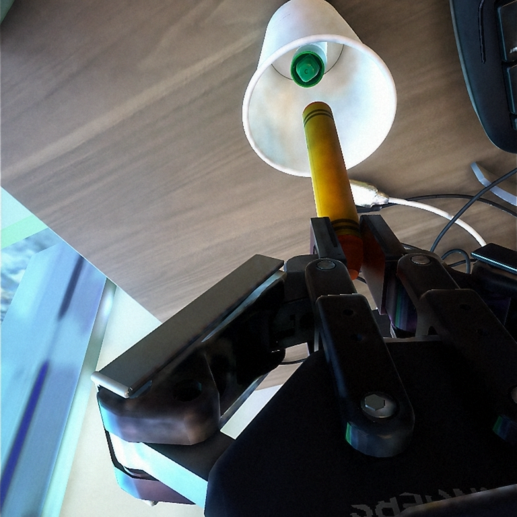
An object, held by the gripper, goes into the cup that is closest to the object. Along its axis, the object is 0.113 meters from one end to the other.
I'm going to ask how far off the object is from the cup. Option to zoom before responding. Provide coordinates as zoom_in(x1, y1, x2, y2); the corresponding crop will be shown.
zoom_in(160, 0, 430, 270)
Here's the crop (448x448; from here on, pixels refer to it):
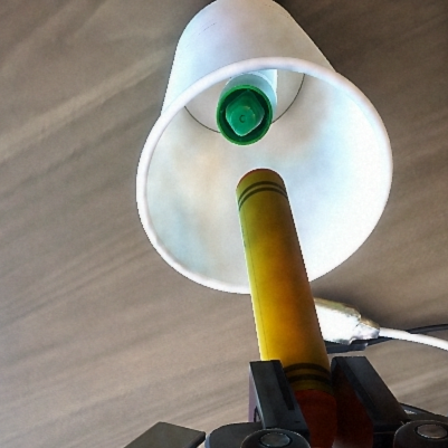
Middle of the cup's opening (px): [262, 191]
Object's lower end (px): [260, 190]
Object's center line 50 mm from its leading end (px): [278, 283]
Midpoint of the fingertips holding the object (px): [303, 396]
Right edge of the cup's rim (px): [382, 161]
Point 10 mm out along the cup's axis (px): [265, 207]
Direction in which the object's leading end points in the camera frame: [-0.01, -0.73, 0.68]
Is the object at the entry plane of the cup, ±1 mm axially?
No
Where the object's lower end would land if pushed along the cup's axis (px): [254, 162]
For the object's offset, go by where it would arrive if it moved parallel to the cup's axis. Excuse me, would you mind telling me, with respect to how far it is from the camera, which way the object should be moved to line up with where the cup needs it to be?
Farther from the camera
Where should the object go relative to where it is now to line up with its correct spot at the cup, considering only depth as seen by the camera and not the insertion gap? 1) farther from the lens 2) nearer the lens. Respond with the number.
1
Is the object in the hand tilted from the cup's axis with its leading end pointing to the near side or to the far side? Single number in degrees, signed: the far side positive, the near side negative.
0.9
